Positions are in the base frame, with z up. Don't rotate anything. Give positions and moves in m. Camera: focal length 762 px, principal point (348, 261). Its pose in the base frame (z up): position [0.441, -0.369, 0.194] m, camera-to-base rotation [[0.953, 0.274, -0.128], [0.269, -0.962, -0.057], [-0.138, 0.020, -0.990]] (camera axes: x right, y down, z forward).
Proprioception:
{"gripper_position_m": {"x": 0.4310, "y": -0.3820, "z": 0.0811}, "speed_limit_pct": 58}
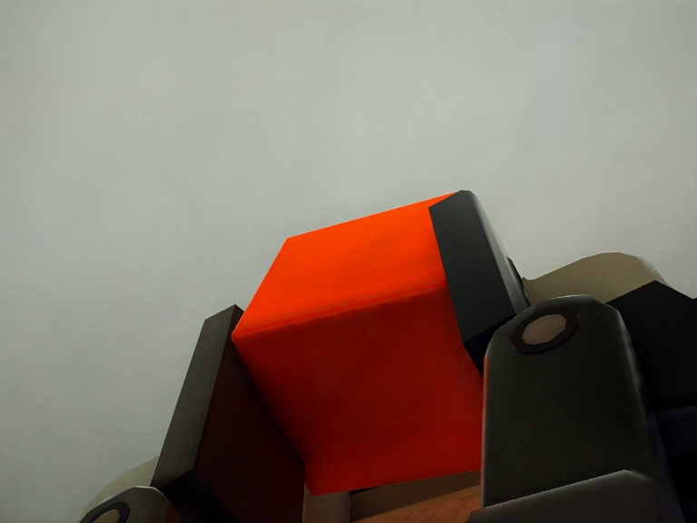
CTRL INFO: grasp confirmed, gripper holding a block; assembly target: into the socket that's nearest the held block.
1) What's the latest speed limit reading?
58%
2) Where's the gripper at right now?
{"x": 0.4310, "y": -0.3820, "z": 0.0811}
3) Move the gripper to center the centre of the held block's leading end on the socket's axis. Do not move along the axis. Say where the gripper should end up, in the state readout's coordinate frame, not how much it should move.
{"x": 0.4283, "y": -0.3839, "z": 0.0813}
